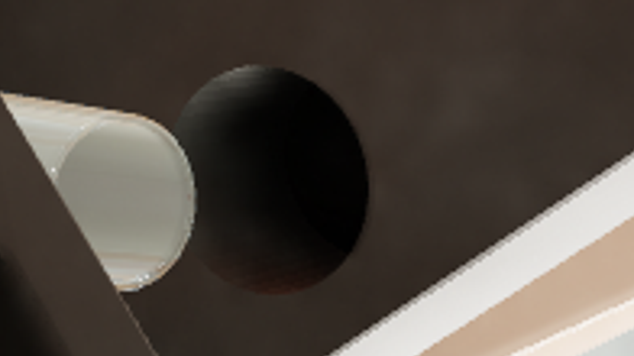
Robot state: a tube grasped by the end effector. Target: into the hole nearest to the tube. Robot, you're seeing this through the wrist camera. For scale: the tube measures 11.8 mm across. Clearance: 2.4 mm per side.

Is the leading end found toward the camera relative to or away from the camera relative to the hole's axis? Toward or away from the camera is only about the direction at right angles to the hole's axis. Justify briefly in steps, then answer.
Leading end at (119,201), hole at (262,180)
Gap along the axis ≈ 15.4 mm
Pushed straight in, it lands at (239,180)
Its miss has a component of 23.1 px away from the camera
Scale that way ≈ 12.01 px/mm
Offset = 23.1 / 12.01 = 1.9 mm
Answer: Away
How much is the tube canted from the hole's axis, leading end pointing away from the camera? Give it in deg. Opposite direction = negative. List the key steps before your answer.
Leading end at (119,201)
10 mm back along its center line: (30,192)
If it were straight, that would be at (28,218)
The difference has a component of 5.2 px toward the camera
At about 12.74 px/mm, that's 5.2 / 12.74 = 0.4 mm
Its rear end leans asin(0.4 / 10) = 2° that way, so its leading end points away from the camera
Answer: 2
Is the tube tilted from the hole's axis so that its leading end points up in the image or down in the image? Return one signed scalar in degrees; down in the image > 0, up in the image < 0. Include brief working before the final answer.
Leading end at (119,201)
10 mm back along its center line: (30,192)
If it were straight, that would be at (28,218)
The difference has a component of 25.3 px up in the image
At about 16.21 px/mm, that's 25.3 / 16.21 = 1.6 mm
Its rear end leans asin(1.6 / 10) = 9° that way, so its leading end points down in the image
Answer: 9
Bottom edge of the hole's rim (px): (286,294)
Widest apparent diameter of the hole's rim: 231 px
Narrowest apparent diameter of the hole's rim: 200 px
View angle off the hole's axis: 30 degrees
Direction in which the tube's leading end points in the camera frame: [0.64, 0.14, 0.75]
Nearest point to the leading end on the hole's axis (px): (144,202)
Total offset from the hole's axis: 1.9 mm
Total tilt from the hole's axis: 9 degrees
